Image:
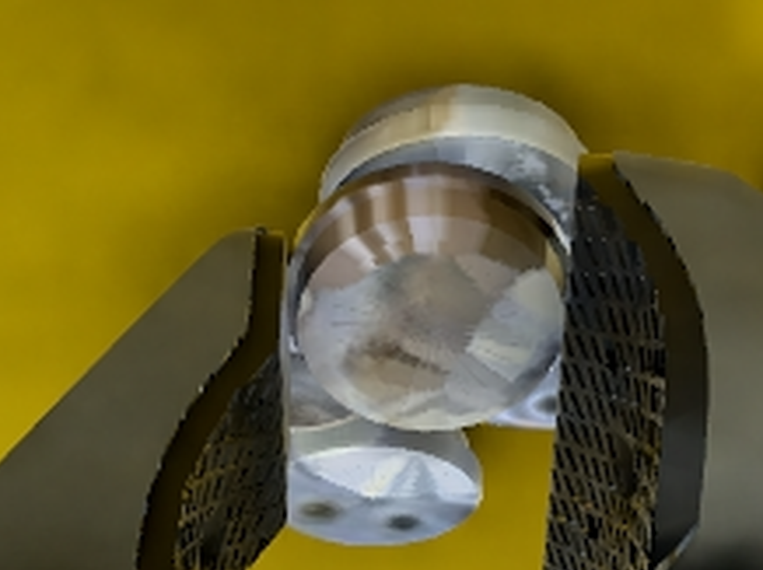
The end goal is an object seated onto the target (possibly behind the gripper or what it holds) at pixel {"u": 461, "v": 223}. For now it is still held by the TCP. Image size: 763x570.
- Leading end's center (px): (429, 280)
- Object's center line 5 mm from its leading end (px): (430, 316)
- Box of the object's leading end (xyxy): [284, 157, 573, 394]
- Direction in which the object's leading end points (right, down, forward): [-0.01, -0.41, 0.91]
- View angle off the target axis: 54 degrees
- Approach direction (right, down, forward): [0.00, -0.69, 0.73]
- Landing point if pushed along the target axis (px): (428, 243)

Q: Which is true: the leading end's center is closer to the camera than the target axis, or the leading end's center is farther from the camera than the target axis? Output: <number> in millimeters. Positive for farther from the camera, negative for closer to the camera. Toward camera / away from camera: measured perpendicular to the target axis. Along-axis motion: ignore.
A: 2.9

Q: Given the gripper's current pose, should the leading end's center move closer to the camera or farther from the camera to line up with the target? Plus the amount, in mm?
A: 2.9 mm closer

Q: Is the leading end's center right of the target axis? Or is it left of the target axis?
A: Left

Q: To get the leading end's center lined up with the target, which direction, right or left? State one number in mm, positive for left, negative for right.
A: -3.0

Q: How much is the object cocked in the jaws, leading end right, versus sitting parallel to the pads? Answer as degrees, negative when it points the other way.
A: -4

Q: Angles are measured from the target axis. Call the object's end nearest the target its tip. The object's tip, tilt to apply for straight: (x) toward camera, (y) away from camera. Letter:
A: x

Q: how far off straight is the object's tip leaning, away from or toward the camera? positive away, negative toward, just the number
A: +19°
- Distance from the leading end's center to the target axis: 4.2 mm
